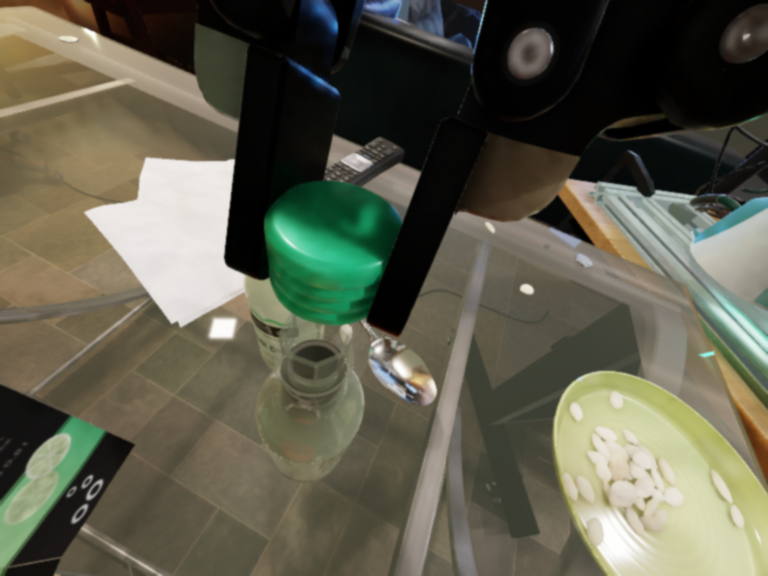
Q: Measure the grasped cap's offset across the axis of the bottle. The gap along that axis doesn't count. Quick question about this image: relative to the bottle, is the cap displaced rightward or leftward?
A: It's displaced rightward.
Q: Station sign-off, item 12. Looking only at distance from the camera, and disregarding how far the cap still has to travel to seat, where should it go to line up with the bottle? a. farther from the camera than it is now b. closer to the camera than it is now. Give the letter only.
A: b
